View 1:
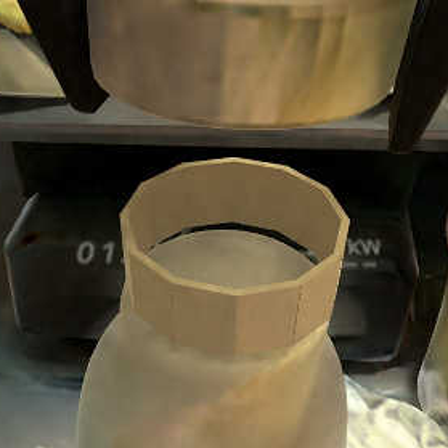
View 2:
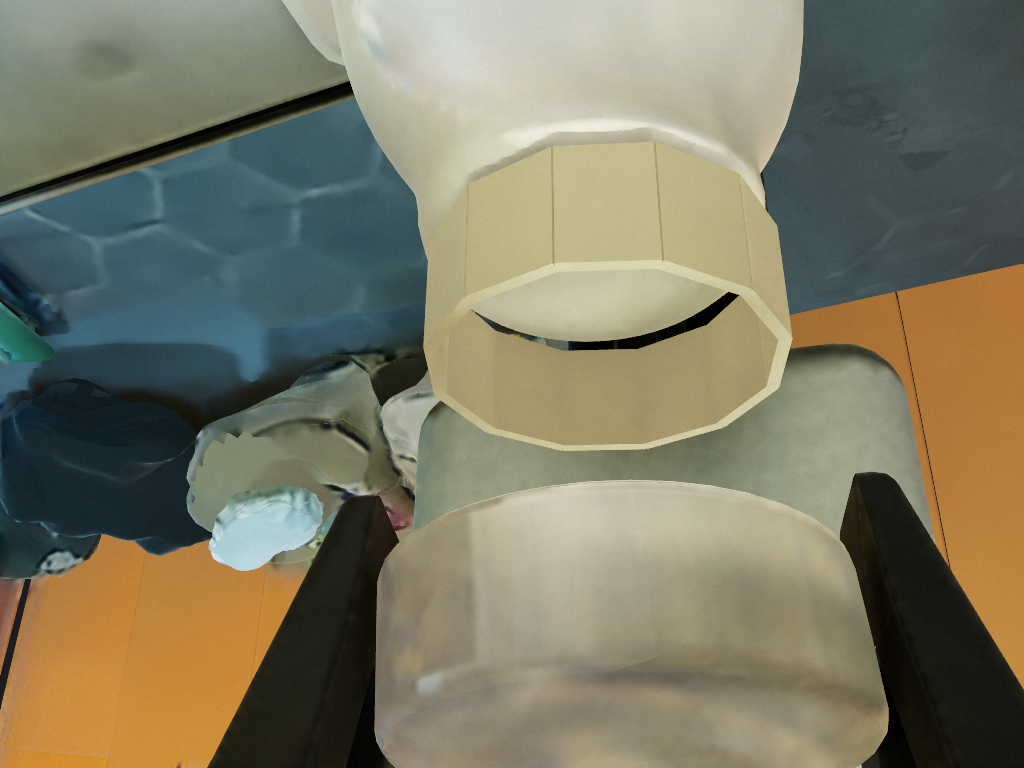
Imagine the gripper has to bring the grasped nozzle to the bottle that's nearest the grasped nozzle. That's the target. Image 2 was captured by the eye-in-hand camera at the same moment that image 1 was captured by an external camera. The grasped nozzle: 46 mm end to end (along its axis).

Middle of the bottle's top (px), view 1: x=235, y=217
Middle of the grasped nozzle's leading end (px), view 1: x=243, y=71
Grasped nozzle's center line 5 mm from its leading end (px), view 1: x=245, y=38
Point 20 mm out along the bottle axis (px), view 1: x=240, y=109
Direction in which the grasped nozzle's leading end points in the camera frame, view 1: [-0.02, 0.75, 0.66]
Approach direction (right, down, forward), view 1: [-0.03, 0.74, 0.67]
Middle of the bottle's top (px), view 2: x=606, y=367
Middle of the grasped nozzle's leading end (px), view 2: x=612, y=577
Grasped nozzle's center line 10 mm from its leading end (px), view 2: x=614, y=681
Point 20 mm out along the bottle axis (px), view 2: x=613, y=541
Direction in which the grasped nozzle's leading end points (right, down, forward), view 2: [0.02, -0.85, 0.53]
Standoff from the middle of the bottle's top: 24.7 mm
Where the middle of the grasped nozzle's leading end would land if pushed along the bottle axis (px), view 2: x=603, y=354
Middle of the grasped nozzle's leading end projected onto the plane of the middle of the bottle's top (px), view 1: x=237, y=208

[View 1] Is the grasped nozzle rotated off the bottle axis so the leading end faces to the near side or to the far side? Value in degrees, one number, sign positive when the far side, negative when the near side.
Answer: -1

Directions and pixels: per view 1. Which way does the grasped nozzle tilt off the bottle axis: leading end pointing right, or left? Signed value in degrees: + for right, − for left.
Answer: 1

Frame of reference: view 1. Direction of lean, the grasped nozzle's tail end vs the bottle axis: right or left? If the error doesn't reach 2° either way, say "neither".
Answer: neither

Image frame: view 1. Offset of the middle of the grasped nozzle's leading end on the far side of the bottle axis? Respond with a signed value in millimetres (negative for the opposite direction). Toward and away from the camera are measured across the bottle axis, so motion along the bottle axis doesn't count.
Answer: 2.7
